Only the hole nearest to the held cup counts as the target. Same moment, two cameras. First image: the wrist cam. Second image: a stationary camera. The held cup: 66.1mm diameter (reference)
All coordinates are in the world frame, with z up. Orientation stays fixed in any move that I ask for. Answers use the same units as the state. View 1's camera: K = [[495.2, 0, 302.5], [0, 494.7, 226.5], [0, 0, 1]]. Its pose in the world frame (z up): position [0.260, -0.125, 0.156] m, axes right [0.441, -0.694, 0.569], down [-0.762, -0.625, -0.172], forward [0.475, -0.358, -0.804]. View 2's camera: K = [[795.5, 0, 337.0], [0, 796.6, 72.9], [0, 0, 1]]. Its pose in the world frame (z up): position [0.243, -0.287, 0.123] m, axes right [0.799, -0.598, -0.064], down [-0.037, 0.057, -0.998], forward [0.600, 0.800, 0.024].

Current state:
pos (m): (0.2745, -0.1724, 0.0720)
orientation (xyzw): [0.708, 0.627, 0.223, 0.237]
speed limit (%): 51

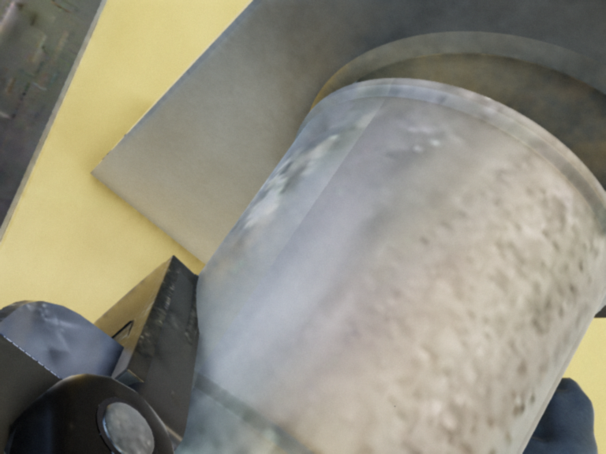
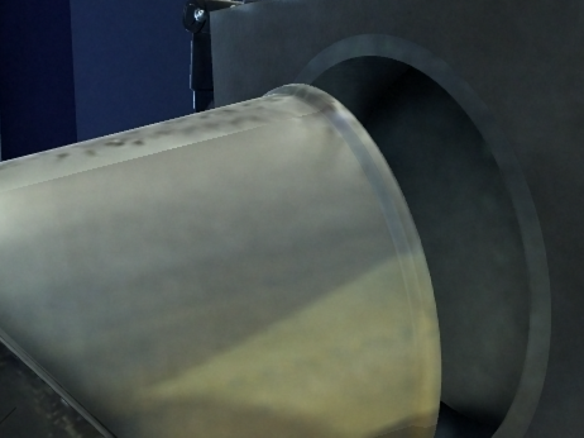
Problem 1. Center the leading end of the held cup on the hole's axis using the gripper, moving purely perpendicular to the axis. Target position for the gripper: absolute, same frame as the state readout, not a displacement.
(0.2745, -0.1757, 0.0750)
